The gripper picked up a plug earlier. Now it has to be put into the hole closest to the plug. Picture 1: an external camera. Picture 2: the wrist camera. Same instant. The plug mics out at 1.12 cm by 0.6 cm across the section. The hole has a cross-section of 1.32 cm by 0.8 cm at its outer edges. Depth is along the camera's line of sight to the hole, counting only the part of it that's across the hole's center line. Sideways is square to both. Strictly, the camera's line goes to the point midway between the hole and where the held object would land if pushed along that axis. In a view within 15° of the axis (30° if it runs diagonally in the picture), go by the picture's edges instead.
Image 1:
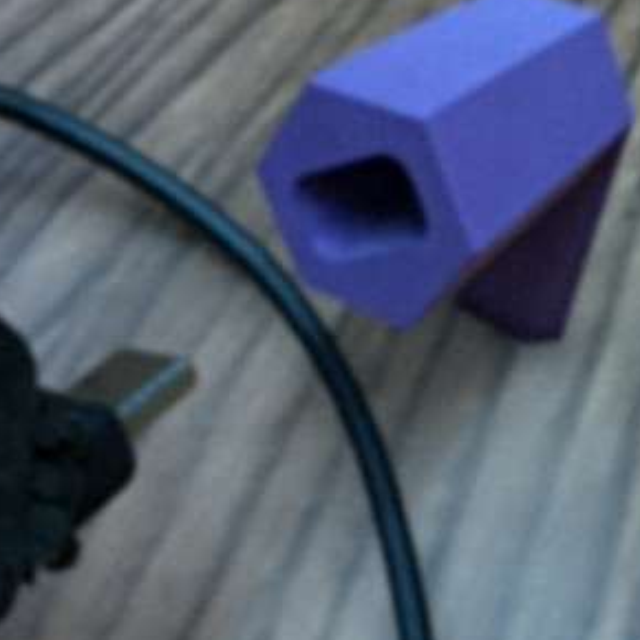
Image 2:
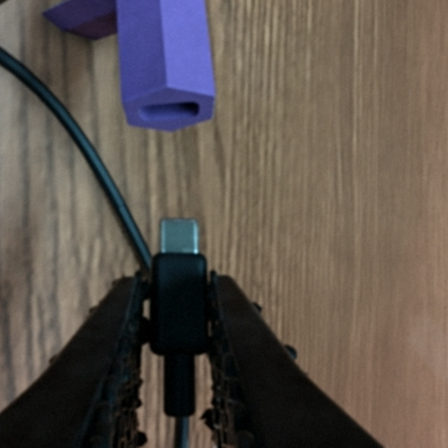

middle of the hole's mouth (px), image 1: (357, 209)
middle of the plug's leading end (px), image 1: (163, 361)
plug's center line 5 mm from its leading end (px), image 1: (111, 403)
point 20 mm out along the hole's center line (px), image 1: (196, 327)
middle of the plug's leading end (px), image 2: (178, 218)
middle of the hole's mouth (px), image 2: (169, 111)
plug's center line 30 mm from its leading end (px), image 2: (179, 379)
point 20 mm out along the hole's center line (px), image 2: (176, 199)
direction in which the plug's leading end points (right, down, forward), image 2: [-0.01, -0.94, 0.33]
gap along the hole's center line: 23.8 mm
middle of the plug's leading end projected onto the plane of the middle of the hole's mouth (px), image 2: (169, 112)
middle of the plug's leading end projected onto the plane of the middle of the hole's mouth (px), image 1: (359, 214)
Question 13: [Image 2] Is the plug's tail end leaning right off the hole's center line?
no
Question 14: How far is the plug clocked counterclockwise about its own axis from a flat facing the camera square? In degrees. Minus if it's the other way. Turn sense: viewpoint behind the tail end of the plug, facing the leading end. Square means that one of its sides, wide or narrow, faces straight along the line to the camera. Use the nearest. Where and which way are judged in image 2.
-10
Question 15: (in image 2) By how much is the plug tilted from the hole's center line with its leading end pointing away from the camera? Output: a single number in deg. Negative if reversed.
-1
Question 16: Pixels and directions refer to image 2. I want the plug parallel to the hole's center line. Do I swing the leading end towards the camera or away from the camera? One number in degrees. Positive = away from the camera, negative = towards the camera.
+1
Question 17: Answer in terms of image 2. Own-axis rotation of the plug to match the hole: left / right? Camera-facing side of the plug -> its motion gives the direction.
left
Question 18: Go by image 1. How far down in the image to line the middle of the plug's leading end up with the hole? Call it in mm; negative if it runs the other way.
-0.5
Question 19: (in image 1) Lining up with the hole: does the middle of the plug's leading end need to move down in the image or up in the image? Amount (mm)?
up, 0.5 mm
